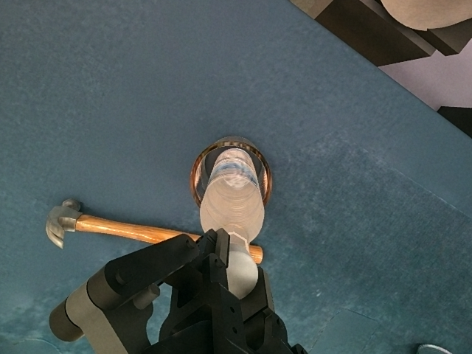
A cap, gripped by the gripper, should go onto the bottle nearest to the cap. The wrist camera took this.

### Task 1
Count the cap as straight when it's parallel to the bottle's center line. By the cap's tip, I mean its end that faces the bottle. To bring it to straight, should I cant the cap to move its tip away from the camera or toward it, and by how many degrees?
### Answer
Tip toward the camera, 8°
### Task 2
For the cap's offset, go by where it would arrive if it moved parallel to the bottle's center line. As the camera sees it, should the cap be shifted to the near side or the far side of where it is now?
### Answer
the near side
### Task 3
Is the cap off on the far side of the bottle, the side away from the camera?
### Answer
Yes
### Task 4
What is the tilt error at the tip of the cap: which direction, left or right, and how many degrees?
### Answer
Left, 11°
